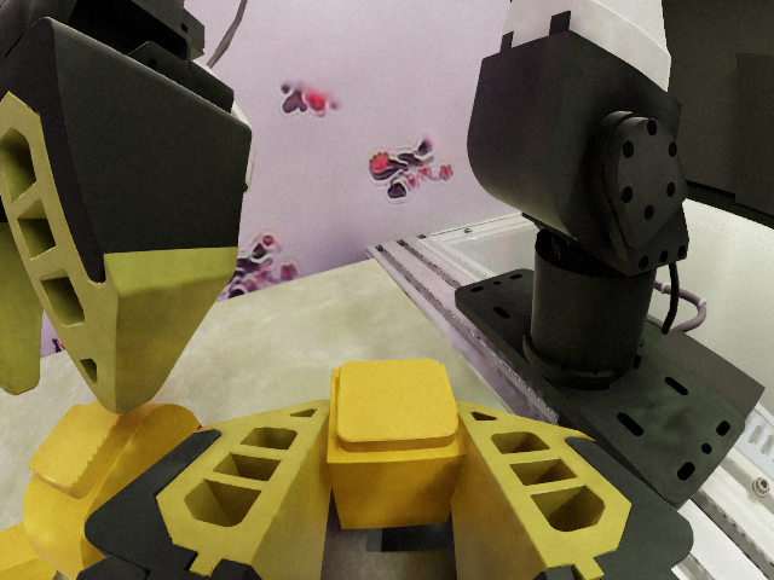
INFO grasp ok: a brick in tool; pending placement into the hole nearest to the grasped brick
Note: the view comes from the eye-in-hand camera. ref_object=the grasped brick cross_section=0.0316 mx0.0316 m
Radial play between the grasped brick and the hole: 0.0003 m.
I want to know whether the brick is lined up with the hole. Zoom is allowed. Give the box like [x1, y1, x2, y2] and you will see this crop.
[240, 300, 520, 580]
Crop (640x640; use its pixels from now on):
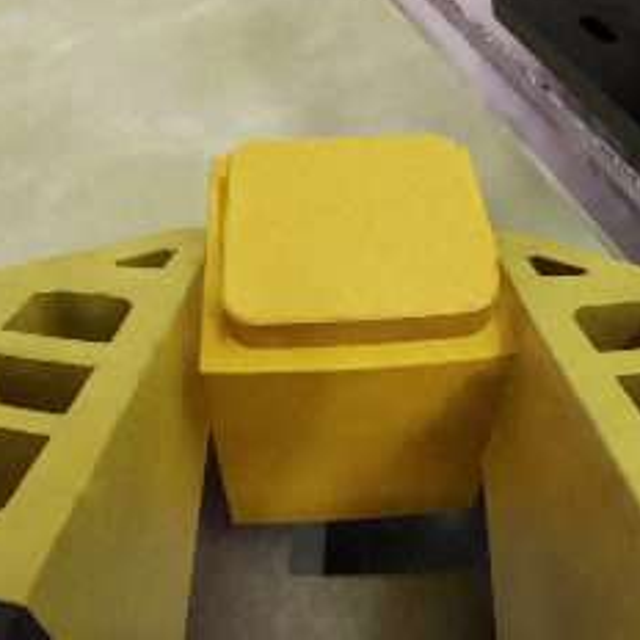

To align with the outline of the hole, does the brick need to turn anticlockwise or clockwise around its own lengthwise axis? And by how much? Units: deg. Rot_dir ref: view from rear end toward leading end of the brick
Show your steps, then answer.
Across its leading end, its midline runs from (233, 425) to (454, 412)
Matched to the hole, that would run from (233, 415) to (455, 422)
So it's rolled about 6° anticlockwise
Answer: 6 degrees clockwise

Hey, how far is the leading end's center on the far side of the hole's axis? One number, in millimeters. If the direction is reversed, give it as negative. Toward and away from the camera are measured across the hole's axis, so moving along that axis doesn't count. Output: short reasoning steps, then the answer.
Leading end at (344, 421), hole at (411, 469)
Gap along the axis ≈ 3.1 mm
Pushed straight in, it lands at (347, 432)
Its miss has a component of 50.8 px further from the camera
Scale that way ≈ 5.84 px/mm
Offset = 50.8 / 5.84 = 8.7 mm
Answer: 8.7

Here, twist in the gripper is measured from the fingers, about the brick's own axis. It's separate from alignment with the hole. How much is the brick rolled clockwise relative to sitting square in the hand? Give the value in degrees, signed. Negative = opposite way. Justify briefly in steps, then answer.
Across its leading end, its midline runs from (233, 425) to (454, 412)
Square in the fingers, that would run from (233, 417) to (455, 421)
So it's rolled about 5° anticlockwise
Answer: -5

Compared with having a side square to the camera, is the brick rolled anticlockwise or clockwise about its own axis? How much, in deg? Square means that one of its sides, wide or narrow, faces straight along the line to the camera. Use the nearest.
6 degrees anticlockwise

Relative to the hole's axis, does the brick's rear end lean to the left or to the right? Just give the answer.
Right

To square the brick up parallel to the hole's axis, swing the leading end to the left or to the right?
Right

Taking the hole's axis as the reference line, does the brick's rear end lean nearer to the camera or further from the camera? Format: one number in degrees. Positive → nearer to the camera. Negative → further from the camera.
3

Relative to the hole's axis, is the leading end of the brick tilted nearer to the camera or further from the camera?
Further
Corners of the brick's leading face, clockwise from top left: (234, 339), (437, 329), (473, 508), (232, 524)
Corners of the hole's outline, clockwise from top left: (304, 384), (515, 367), (540, 560), (288, 575)
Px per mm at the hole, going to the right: 7.3
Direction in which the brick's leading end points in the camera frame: [-0.01, 0.88, 0.48]
